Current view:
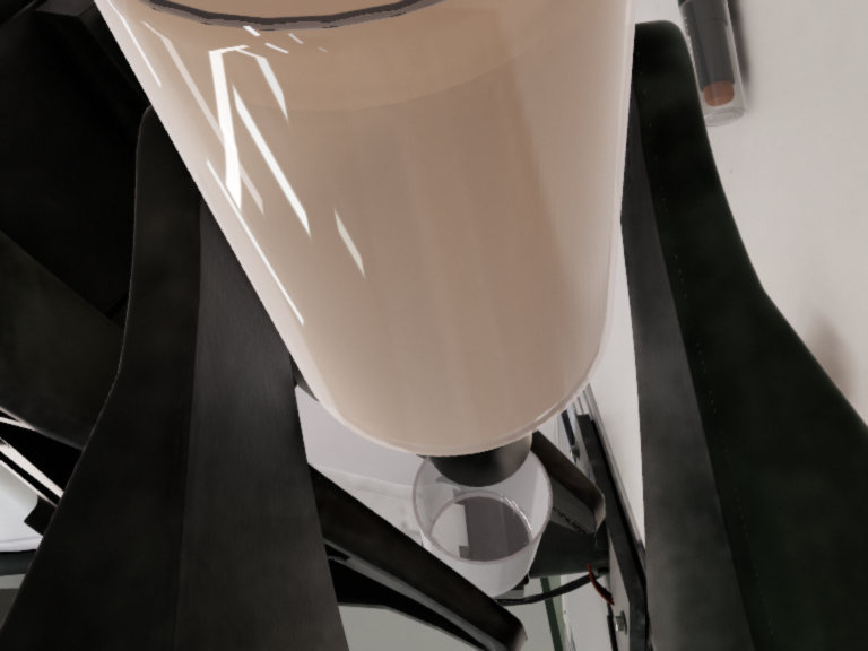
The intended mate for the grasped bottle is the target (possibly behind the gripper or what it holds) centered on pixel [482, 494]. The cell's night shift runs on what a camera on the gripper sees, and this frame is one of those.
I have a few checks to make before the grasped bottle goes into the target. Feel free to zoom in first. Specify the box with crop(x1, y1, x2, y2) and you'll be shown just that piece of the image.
crop(260, 220, 690, 650)
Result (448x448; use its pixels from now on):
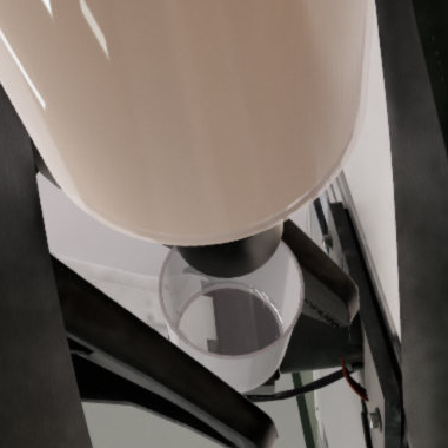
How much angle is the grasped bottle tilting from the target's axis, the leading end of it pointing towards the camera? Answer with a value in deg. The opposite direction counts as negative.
-1
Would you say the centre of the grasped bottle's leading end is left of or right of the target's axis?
Left
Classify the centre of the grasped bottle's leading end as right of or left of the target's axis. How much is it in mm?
Left, 0.8 mm
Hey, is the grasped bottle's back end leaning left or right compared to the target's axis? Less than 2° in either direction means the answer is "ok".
Left
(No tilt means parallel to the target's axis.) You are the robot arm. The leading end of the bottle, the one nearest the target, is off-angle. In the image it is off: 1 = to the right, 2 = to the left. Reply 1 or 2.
1
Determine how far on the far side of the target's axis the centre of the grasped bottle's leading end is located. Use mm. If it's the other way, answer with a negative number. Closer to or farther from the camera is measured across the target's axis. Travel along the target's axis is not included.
4.6
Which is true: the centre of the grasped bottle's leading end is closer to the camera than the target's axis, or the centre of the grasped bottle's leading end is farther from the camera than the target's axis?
Farther
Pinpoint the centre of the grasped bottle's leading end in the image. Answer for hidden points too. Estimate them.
(228,229)
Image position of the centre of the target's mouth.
(231,286)
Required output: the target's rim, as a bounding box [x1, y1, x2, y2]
[161, 223, 300, 354]
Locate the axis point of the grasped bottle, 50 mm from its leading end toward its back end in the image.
(186,36)
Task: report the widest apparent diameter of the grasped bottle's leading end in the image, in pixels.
110 px
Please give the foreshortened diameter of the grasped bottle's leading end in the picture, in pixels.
101 px
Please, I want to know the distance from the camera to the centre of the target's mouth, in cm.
14.9 cm
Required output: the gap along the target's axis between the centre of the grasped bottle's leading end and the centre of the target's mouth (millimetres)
11.2 mm
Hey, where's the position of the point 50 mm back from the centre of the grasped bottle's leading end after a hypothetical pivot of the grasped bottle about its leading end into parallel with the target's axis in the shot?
(236,31)
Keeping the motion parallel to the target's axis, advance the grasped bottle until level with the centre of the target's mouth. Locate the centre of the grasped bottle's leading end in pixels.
(227,258)
